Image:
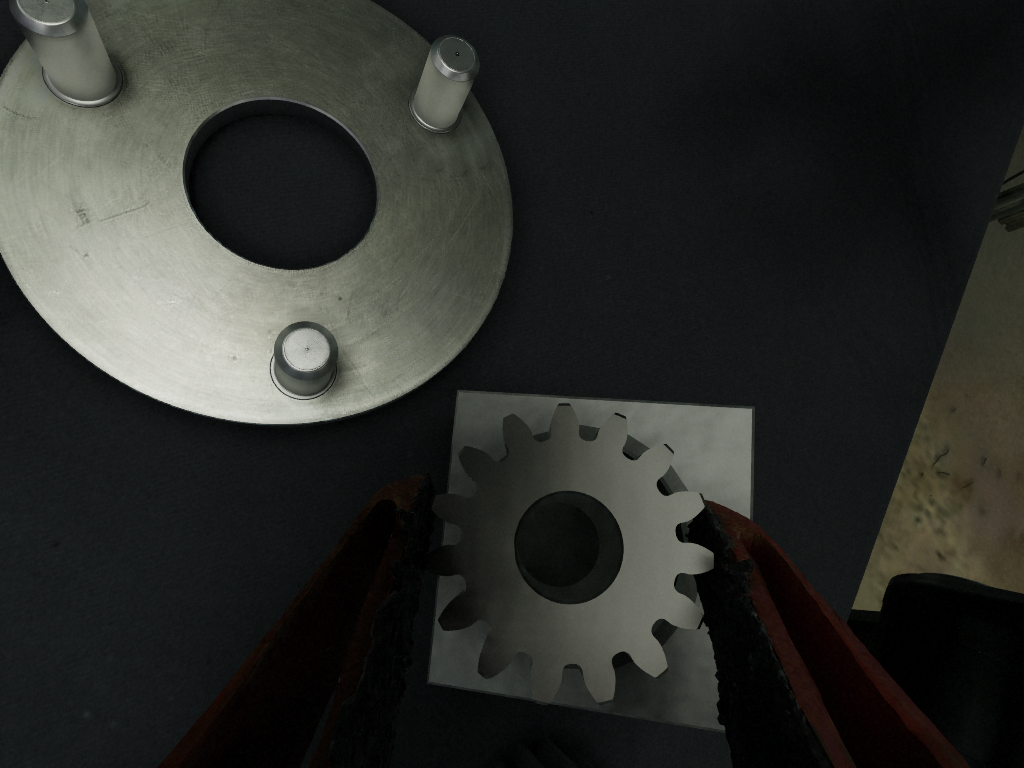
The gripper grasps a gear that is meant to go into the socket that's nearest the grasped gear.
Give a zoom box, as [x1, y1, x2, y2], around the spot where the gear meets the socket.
[350, 260, 770, 680]
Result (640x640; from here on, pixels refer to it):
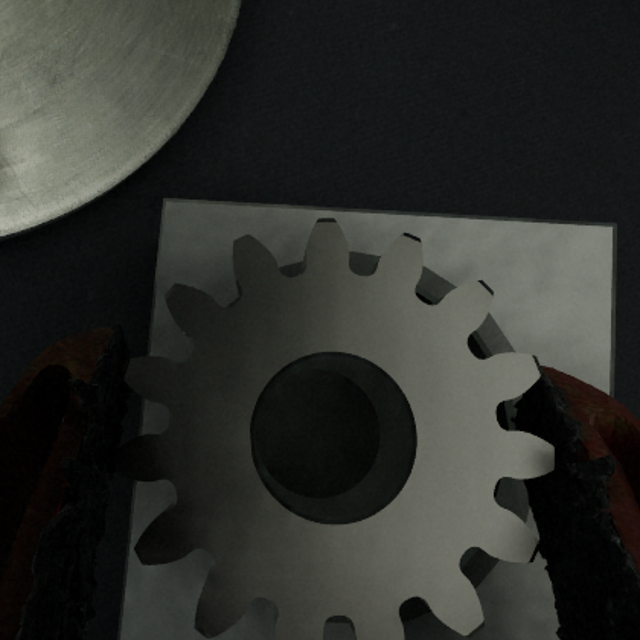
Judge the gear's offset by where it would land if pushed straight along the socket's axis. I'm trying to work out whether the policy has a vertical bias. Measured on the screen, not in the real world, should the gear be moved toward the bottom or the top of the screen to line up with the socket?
Bottom
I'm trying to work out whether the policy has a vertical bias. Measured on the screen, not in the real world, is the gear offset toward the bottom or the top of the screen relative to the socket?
Top
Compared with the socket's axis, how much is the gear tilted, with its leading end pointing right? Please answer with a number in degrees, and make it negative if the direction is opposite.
-10
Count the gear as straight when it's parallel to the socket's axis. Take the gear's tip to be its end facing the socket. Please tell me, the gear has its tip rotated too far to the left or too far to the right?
Too far to the left.
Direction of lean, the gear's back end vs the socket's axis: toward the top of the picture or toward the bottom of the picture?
up
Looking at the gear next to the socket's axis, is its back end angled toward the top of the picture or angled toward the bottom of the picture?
up
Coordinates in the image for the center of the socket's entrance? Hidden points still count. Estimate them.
[352, 431]
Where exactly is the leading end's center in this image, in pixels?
[317, 432]
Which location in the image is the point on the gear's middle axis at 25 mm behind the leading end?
[332, 436]
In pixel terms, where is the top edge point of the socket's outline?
[349, 271]
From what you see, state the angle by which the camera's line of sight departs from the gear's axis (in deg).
3°
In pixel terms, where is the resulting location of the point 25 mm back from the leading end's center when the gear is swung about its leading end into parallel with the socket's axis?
[286, 453]
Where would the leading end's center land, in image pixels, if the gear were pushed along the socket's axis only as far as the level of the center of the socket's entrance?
[330, 423]
